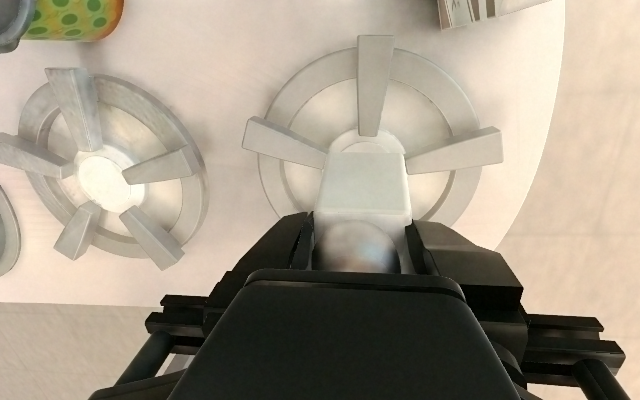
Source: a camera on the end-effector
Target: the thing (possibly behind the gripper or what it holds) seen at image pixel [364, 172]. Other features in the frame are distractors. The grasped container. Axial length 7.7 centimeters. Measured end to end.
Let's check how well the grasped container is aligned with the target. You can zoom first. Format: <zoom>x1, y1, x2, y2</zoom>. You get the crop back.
<zoom>260, 90, 490, 320</zoom>
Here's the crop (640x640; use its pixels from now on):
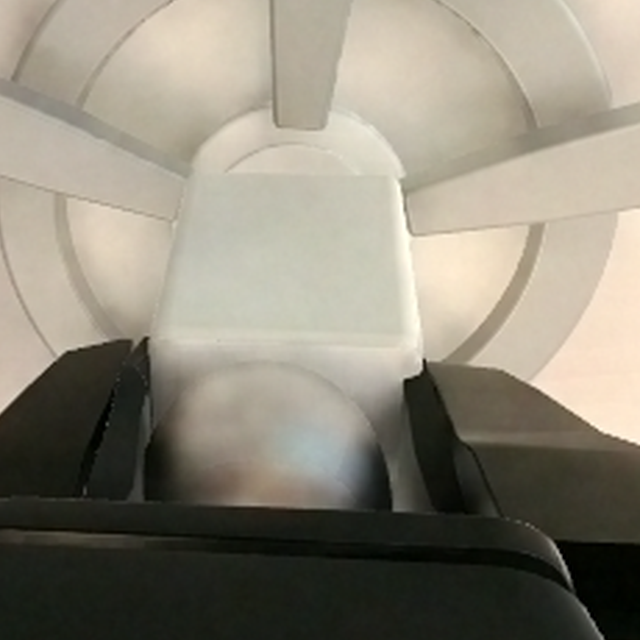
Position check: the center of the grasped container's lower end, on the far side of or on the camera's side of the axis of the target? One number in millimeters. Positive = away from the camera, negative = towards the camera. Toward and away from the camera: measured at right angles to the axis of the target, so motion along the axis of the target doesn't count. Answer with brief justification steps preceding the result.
Leading end at (288, 272), target at (290, 230)
Gap along the axis ≈ 33.5 mm
Pushed straight on, it lands at (290, 208)
Its miss has a component of 21.9 px towards the camera
Scale that way ≈ 4.61 px/mm
Offset = 21.9 / 4.61 = 4.8 mm
Answer: -4.8
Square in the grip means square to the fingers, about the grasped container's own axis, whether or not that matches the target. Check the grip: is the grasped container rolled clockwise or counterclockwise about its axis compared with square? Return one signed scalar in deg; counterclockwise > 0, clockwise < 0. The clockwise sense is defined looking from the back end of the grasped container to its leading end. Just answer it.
-2
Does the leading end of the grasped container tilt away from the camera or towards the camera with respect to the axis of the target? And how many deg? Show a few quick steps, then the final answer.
If it were straight, the grasped container would be seen about 23° from end-on
It's seen about 21° from end-on
Its back end leans 23 - 21 = 2° towards the camera, so its leading end points away from the camera
Answer: Away, 2°
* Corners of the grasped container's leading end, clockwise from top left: (185, 171), (401, 174), (384, 368), (187, 359)
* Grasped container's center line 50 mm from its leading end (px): (280, 425)
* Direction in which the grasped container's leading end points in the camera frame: [0.14, -0.40, 0.91]
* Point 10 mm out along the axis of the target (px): (290, 247)
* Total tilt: 2°
